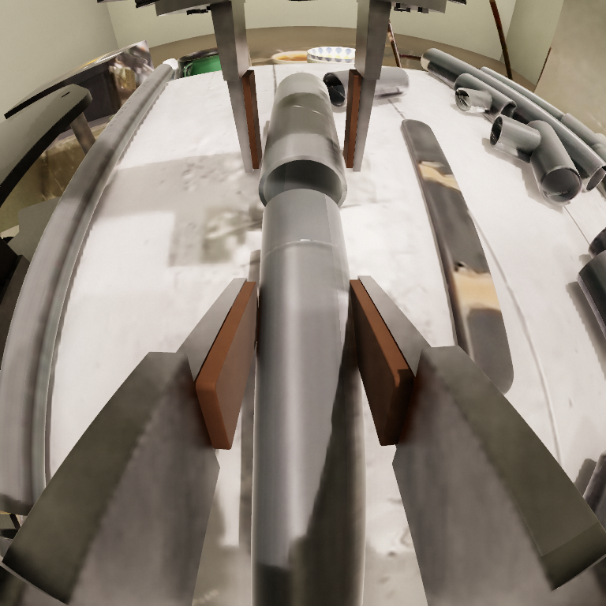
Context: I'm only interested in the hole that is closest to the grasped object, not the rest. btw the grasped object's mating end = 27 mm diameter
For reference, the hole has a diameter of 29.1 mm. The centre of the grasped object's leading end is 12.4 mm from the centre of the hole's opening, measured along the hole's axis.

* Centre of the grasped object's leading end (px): [301, 218]
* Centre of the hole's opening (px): [302, 191]
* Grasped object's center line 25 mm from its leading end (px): [302, 278]
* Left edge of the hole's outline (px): [263, 192]
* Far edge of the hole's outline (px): [302, 218]
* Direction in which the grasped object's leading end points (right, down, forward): [-0.01, -0.88, 0.47]
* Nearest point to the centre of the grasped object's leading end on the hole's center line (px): [302, 214]
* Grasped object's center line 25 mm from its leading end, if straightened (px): [302, 278]
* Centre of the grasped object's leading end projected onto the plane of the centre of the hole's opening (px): [301, 194]

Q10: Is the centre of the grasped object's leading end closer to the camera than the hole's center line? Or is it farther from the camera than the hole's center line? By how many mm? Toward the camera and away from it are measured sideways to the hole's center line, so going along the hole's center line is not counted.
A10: 2 mm farther

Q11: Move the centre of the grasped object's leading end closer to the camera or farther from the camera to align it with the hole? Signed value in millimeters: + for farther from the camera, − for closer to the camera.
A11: -2
